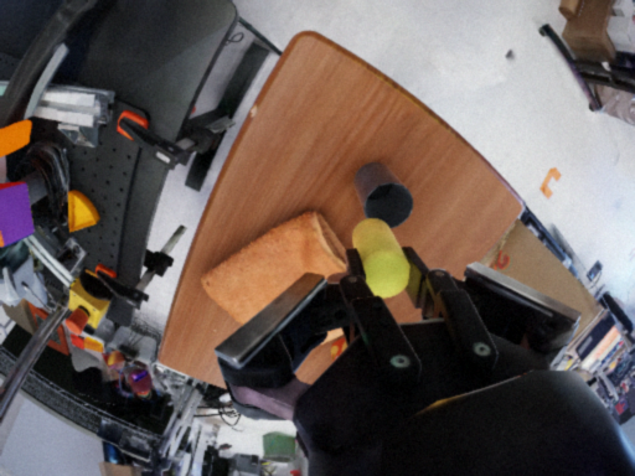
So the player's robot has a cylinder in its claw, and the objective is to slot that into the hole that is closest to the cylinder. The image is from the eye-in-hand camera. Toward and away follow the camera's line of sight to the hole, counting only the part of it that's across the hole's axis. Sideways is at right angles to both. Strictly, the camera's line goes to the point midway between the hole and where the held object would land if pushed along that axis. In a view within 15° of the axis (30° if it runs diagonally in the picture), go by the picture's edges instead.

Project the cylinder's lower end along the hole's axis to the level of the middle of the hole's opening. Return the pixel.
[363, 215]

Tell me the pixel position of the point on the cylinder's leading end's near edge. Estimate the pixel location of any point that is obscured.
[363, 220]

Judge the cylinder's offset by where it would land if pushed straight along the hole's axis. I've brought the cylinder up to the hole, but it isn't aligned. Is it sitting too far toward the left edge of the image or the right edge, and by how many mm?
The left edge, 22.7 mm

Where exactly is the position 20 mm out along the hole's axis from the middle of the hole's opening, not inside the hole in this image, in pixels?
[395, 217]

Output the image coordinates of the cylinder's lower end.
[371, 236]

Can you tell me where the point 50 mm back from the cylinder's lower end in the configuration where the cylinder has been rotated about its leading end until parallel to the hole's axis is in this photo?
[387, 280]

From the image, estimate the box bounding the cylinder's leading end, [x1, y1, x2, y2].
[352, 217, 391, 254]

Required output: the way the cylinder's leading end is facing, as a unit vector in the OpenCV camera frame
[0.05, -0.37, 0.93]

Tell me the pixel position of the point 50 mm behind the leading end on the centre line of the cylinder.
[382, 268]

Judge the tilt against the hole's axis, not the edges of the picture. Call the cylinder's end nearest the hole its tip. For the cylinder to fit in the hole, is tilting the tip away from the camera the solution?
No

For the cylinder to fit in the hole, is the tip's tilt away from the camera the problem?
Yes

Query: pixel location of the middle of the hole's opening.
[389, 206]

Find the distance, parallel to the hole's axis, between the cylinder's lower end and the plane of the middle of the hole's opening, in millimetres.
34.4 mm
